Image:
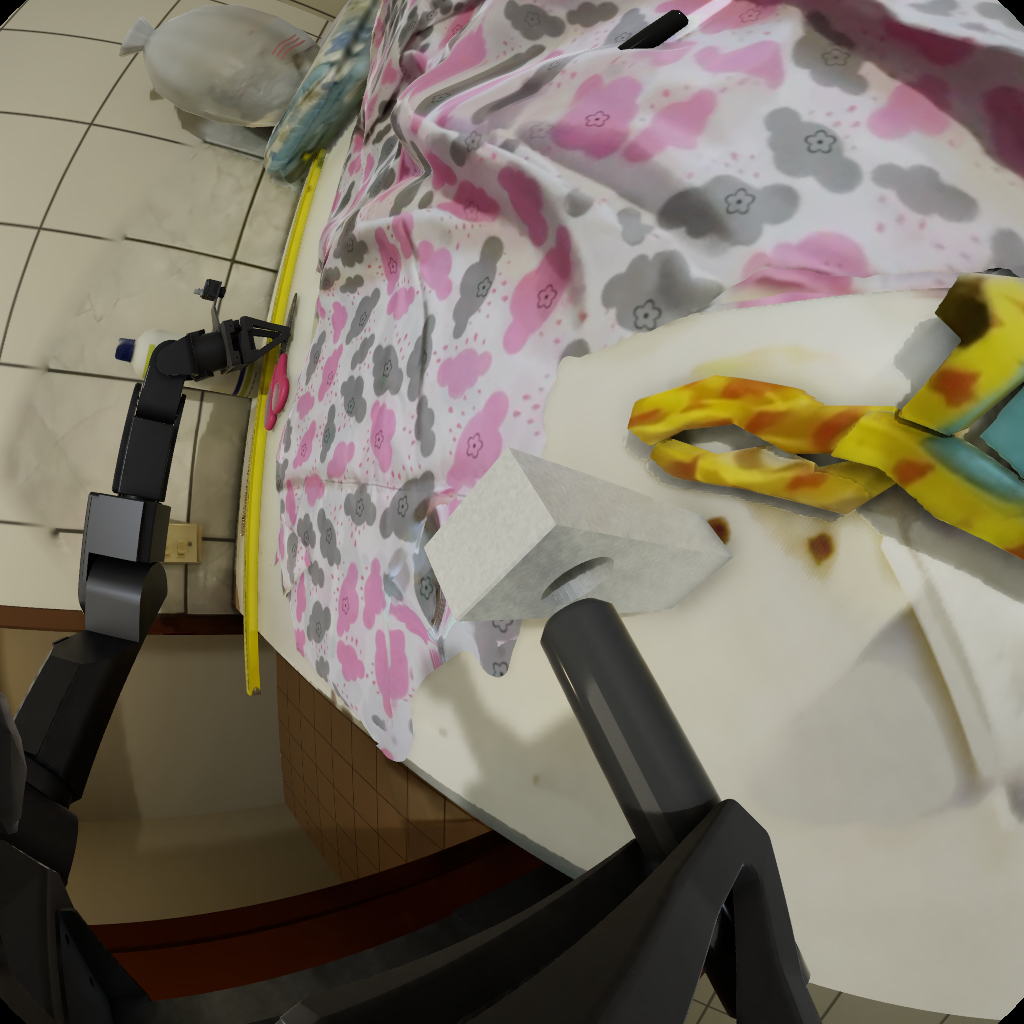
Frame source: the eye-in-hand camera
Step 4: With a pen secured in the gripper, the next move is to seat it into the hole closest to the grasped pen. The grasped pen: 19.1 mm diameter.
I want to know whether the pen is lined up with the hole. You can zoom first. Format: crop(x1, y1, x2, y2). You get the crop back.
crop(370, 440, 810, 880)
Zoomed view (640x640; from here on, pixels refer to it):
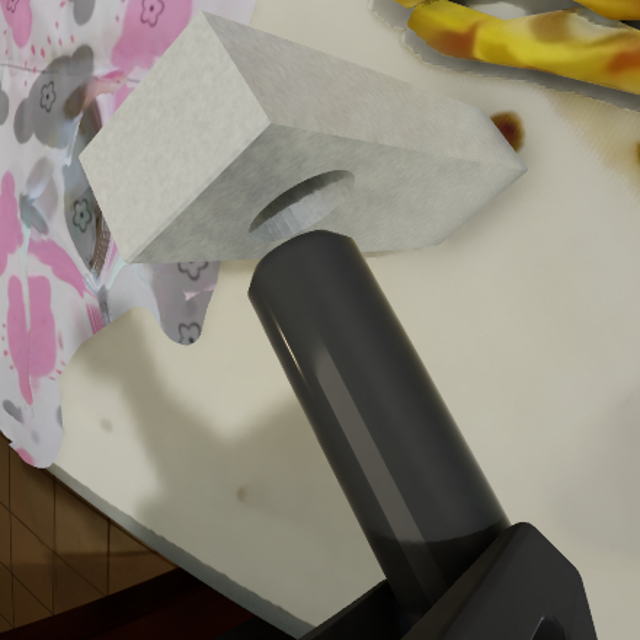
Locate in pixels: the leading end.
[293, 254]
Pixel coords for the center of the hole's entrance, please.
[302, 207]
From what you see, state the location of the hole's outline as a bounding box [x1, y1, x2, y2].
[248, 169, 354, 242]
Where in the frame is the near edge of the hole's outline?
[291, 187]
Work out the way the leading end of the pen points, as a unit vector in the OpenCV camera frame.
[-0.38, -0.73, 0.56]
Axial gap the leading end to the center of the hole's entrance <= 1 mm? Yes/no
No
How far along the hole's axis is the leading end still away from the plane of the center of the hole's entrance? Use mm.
8 mm
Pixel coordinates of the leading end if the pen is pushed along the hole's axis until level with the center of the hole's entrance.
[272, 216]
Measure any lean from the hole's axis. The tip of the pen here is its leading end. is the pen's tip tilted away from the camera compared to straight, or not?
yes
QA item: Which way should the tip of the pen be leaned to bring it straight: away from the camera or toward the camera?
The tip should be leaned 3° toward the camera.
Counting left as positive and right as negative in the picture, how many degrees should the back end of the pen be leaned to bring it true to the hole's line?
-2°
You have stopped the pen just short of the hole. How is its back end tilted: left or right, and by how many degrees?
Left, 2°
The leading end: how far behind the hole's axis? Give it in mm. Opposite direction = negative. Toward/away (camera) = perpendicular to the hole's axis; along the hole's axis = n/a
-4
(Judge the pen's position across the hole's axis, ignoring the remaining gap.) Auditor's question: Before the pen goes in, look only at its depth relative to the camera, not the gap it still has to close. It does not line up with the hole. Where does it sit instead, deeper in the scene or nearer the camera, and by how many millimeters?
Nearer the camera, 4 mm
